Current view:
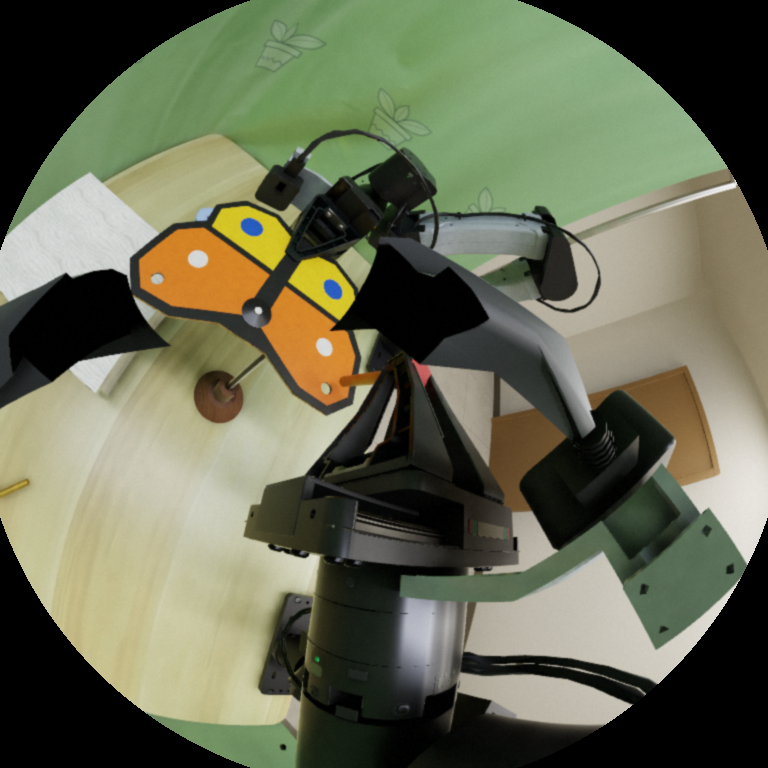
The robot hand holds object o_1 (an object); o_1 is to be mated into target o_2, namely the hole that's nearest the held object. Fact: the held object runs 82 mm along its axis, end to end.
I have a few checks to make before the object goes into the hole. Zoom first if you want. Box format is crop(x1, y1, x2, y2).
crop(310, 330, 410, 430)
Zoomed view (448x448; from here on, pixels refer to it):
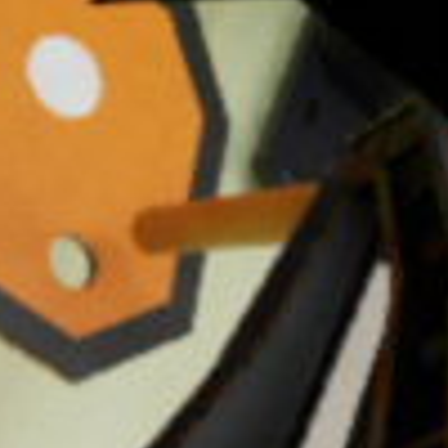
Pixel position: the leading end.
(148, 231)
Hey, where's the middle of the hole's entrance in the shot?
(74, 261)
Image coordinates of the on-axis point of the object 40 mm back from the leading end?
(283, 216)
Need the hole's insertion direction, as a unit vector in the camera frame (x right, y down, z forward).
[-0.71, 0.25, 0.66]
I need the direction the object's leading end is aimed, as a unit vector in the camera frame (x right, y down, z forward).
[-0.60, 0.05, 0.80]
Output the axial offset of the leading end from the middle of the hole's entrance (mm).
16.4 mm
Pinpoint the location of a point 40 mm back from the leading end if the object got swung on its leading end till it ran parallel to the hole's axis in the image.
(315, 161)
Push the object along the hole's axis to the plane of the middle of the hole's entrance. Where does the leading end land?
(92, 255)
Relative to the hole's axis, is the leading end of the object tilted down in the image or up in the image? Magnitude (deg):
Up, 8 deg
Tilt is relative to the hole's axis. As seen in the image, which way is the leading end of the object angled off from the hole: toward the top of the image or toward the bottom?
top
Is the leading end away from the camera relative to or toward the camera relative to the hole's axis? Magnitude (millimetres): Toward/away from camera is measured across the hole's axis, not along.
Away, 4.3 mm
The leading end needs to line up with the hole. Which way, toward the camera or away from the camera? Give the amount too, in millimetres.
Toward, 4.3 mm
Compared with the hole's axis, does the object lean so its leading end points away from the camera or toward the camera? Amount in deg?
Away, 13 deg
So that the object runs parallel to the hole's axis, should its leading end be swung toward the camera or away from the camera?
Toward
